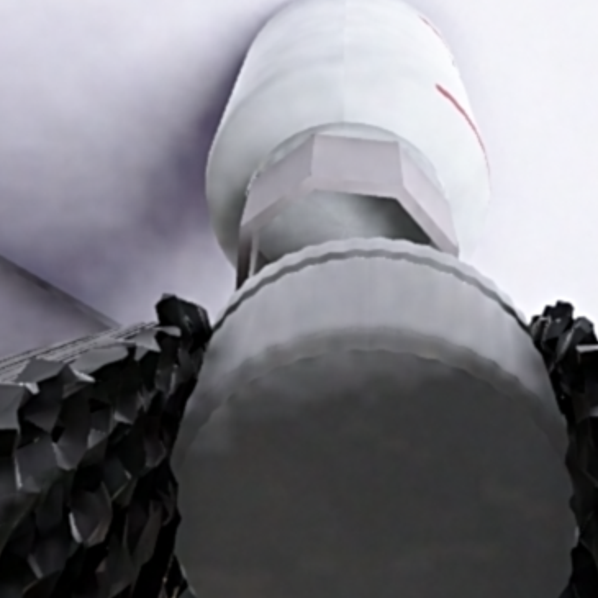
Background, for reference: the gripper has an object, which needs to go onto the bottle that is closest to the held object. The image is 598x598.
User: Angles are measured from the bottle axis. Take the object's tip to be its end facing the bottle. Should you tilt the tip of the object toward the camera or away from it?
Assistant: toward

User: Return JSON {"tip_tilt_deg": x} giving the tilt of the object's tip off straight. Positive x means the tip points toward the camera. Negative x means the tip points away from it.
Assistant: {"tip_tilt_deg": -5.5}

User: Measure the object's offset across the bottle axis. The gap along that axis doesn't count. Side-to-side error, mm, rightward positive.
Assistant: 2.4 mm
